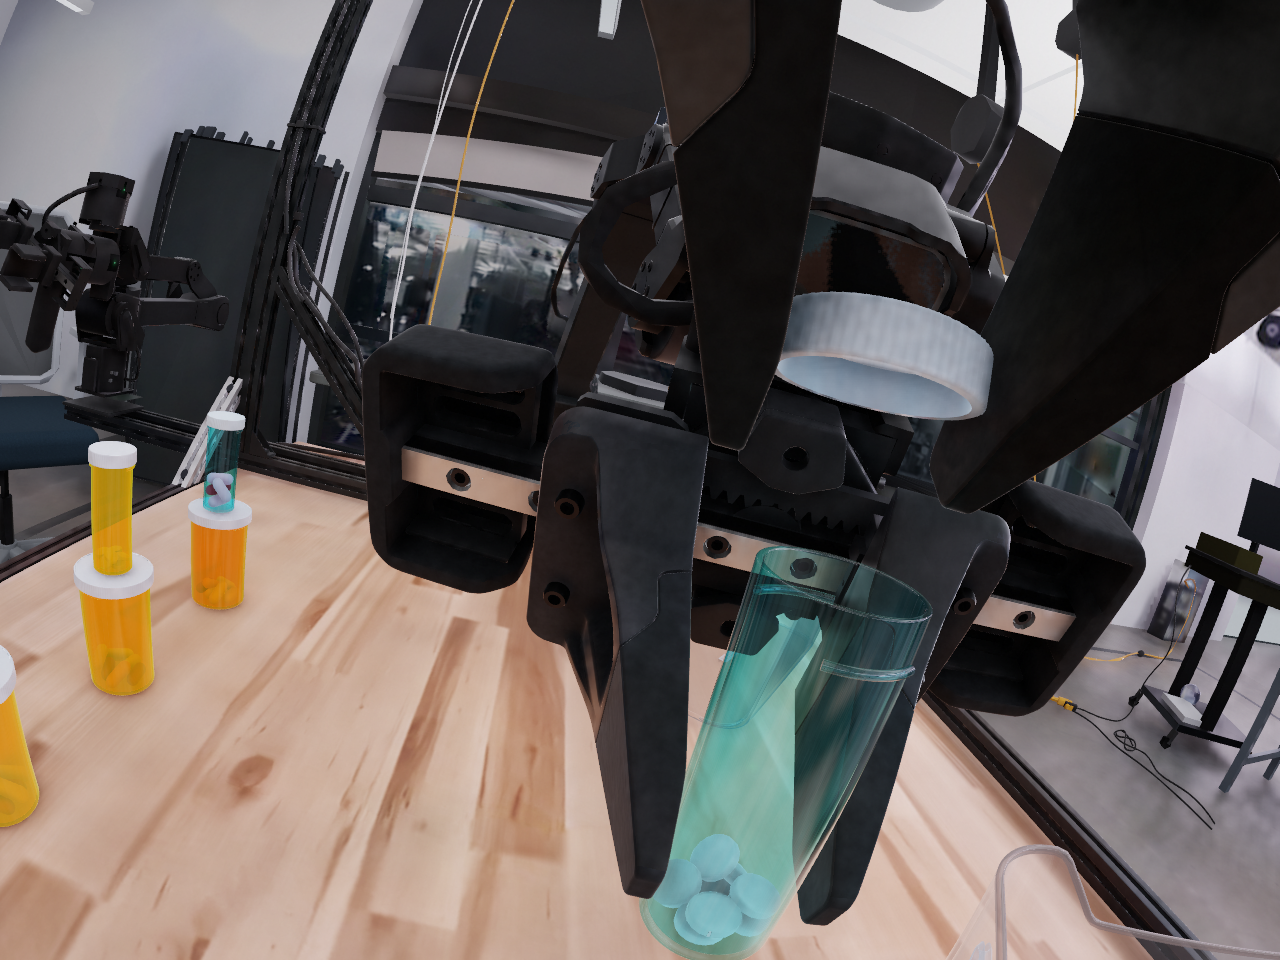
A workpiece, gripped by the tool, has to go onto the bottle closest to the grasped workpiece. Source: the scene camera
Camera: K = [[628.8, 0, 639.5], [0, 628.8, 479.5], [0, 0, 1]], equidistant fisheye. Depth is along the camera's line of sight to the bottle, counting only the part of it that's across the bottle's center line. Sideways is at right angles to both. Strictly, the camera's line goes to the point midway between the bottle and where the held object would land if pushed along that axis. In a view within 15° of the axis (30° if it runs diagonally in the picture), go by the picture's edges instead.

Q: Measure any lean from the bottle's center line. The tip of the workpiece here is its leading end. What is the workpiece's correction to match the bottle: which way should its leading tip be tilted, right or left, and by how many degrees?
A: Left, 4 degrees

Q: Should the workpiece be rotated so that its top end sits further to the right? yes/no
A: yes

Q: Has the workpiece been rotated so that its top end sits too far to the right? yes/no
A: no

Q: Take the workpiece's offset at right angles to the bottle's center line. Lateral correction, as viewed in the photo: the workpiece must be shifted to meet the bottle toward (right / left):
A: Right

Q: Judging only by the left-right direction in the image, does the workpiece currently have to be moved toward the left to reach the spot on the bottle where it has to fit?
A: No

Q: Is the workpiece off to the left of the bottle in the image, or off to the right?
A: It's off to the left.

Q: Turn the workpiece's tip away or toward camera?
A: away
